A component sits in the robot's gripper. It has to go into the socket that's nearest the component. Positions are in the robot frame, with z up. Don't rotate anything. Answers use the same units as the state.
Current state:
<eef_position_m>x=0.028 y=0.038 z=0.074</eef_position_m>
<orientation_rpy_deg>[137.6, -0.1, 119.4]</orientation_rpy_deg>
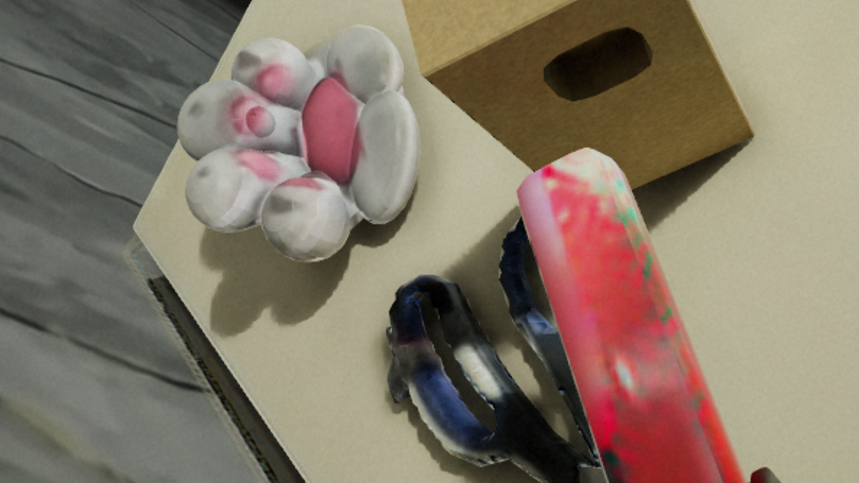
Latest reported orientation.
[137.6, -0.1, 119.4]

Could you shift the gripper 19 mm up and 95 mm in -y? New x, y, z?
x=0.028 y=-0.057 z=0.093
